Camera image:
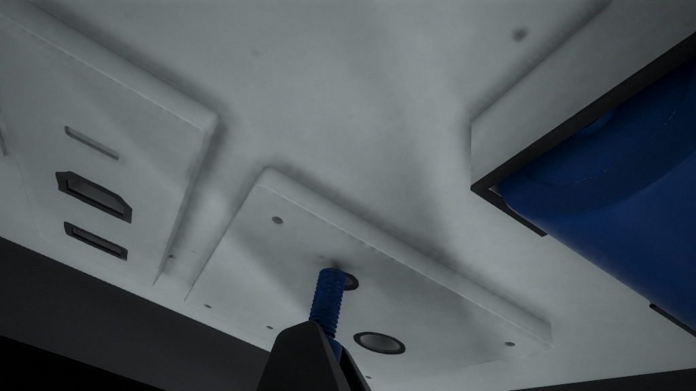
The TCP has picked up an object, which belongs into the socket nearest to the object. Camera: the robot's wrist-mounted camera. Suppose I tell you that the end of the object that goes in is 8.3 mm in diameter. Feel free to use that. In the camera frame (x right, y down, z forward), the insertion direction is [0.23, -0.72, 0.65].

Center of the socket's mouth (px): [340, 280]
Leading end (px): [333, 274]
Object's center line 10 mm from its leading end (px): [326, 305]
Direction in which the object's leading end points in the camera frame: [0.17, -0.75, 0.64]
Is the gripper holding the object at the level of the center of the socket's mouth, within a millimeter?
No
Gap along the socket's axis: 3 mm
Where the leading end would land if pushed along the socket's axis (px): [335, 264]
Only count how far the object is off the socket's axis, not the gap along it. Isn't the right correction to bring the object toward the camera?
No
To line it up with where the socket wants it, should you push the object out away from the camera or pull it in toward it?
Push out
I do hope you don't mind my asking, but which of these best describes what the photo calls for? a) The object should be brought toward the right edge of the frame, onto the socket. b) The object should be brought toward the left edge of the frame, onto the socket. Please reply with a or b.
a
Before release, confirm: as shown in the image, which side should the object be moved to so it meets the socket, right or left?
Right
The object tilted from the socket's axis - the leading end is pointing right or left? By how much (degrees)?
4 degrees left
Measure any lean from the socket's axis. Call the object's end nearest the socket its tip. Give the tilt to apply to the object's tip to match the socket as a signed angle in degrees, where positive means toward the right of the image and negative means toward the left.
+4°
